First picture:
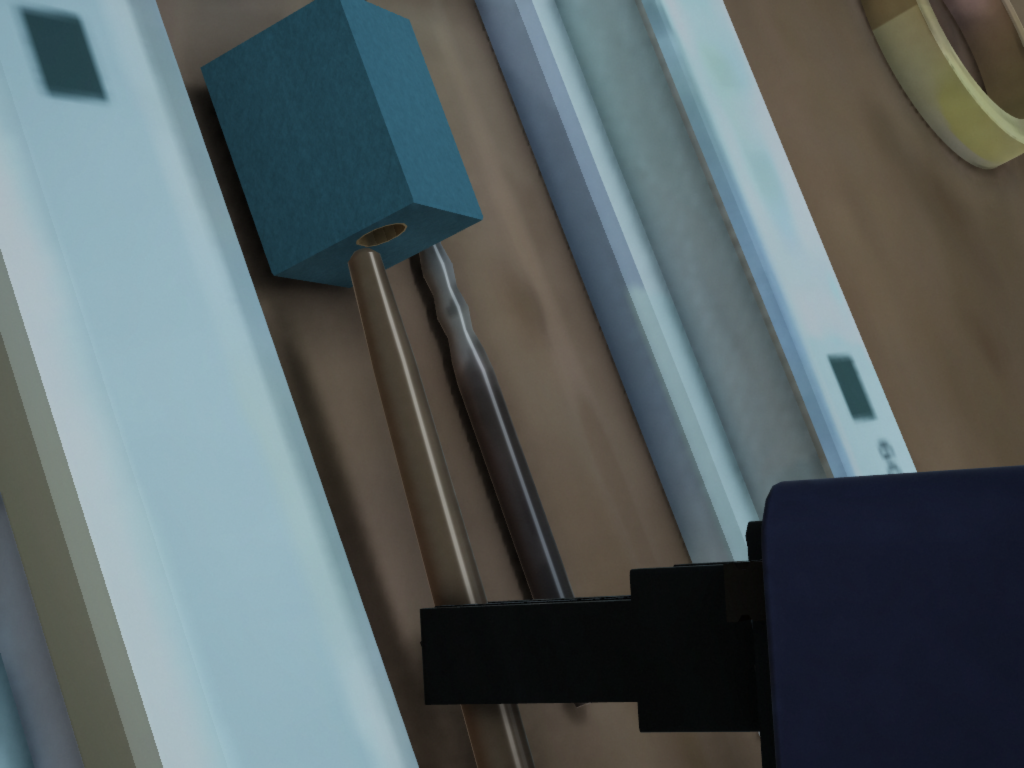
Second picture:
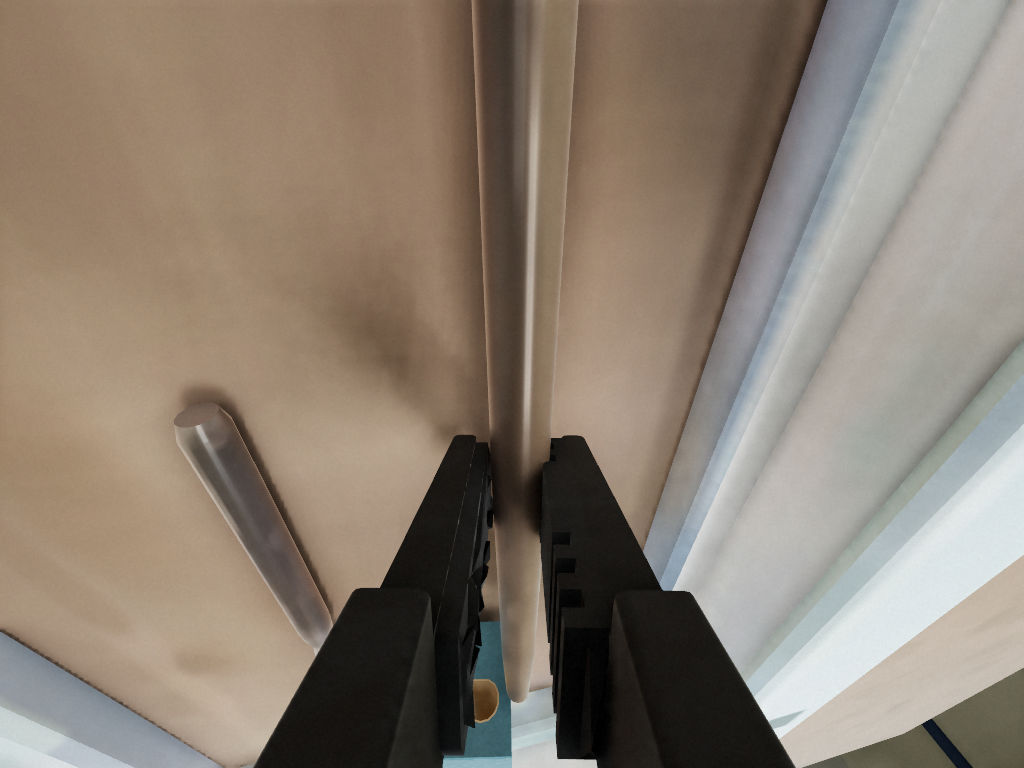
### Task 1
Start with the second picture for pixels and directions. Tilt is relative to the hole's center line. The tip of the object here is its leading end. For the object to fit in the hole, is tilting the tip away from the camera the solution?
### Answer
Yes
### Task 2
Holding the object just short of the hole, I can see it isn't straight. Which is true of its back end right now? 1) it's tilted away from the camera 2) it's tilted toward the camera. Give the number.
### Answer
1
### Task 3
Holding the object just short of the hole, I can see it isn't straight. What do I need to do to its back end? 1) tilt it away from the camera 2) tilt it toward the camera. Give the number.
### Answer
2
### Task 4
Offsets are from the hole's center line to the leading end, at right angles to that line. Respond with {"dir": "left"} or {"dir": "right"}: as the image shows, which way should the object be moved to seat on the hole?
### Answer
{"dir": "left"}
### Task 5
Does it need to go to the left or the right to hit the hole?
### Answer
left
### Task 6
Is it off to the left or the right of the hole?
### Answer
right
